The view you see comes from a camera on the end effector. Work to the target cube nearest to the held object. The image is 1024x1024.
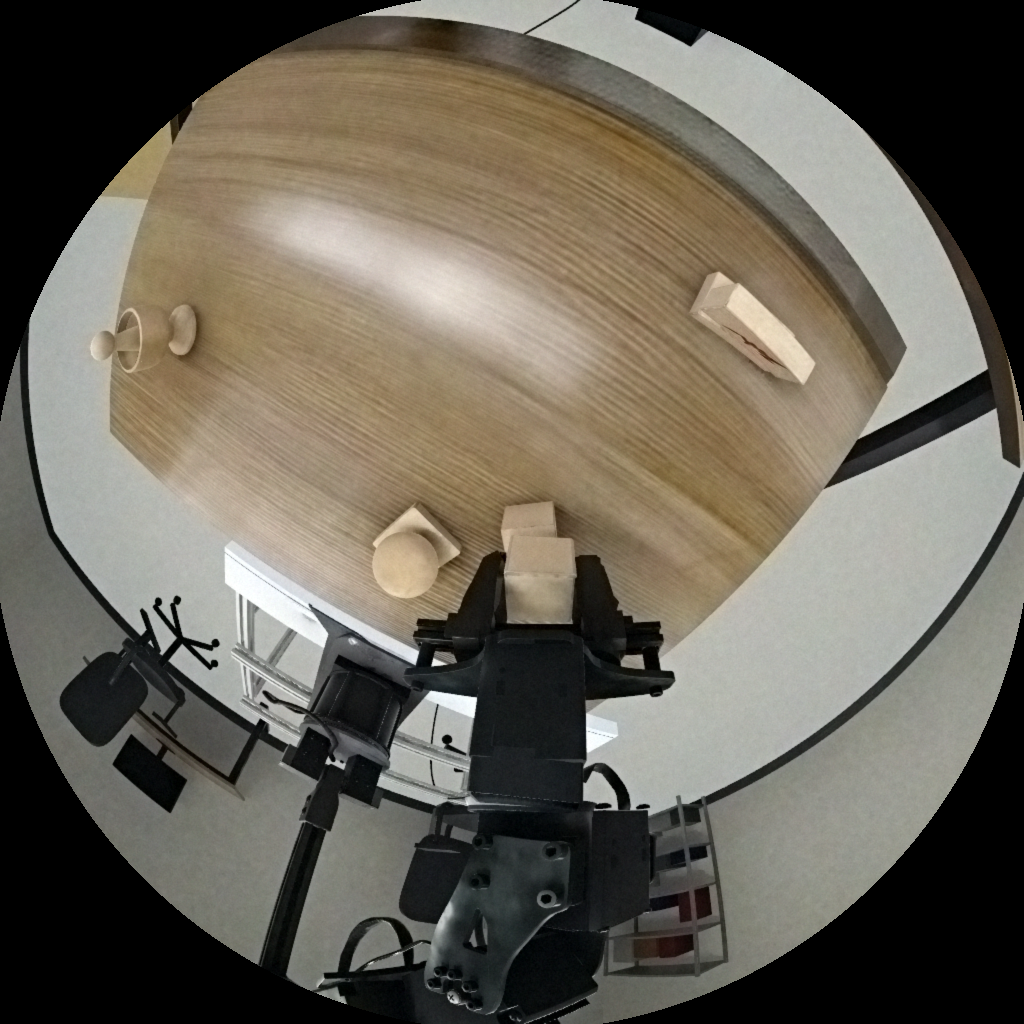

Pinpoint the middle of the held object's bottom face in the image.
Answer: [540, 561]

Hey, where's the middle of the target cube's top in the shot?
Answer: [530, 548]

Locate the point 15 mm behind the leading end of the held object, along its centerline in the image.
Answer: [540, 580]

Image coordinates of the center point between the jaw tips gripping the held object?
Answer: [540, 567]

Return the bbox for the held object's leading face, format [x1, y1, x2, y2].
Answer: [509, 534, 575, 586]

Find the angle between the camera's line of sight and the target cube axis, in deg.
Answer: 33.4

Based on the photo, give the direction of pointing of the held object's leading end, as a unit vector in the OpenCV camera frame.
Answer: [0.09, -0.48, 0.87]

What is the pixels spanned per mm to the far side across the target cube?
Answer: 1.5

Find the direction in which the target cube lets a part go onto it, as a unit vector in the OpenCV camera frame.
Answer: [0.07, -0.46, 0.88]

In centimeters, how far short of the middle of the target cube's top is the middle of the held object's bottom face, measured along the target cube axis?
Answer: 2.11 cm

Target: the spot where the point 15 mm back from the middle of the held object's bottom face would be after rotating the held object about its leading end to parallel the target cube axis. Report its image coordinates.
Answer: [540, 580]

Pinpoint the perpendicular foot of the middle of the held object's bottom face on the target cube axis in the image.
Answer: [529, 571]

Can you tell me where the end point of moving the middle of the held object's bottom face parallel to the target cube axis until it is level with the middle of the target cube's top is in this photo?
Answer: [541, 539]

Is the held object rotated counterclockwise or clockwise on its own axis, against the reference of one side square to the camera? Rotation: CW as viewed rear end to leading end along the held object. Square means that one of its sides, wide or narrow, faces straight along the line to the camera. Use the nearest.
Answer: clockwise

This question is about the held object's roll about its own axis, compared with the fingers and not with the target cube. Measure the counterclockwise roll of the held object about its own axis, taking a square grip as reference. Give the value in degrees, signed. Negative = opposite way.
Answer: -4.0

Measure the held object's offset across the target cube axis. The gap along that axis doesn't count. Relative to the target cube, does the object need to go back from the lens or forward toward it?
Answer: Back from the lens, 6.3 mm.

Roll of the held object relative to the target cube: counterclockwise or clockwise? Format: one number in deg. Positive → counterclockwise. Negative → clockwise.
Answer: -10.7

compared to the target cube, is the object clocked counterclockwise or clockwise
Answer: clockwise

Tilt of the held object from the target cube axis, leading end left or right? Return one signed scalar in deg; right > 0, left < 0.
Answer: 0.7

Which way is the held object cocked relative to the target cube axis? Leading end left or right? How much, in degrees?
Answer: 0.7° right
